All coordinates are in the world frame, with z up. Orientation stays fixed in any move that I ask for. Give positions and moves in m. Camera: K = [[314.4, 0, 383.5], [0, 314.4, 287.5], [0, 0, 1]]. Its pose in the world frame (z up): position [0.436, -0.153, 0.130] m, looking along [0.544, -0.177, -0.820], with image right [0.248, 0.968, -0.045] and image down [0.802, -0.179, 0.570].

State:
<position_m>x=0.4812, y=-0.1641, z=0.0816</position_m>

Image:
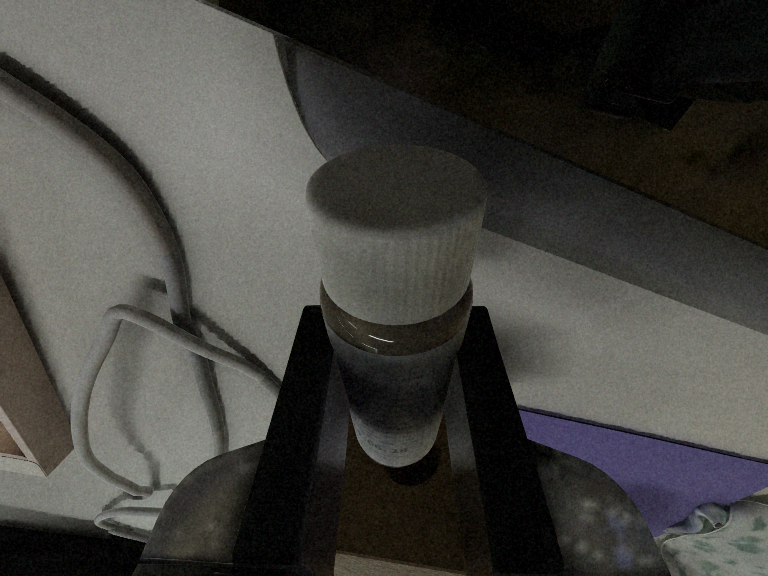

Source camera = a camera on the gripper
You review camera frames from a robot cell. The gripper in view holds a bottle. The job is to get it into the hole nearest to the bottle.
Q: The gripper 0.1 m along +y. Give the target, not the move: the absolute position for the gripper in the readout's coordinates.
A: x=0.4812, y=-0.0641, z=0.0816
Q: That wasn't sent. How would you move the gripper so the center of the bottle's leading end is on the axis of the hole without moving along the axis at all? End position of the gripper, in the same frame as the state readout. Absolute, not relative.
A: x=0.4812, y=-0.1693, z=0.0647
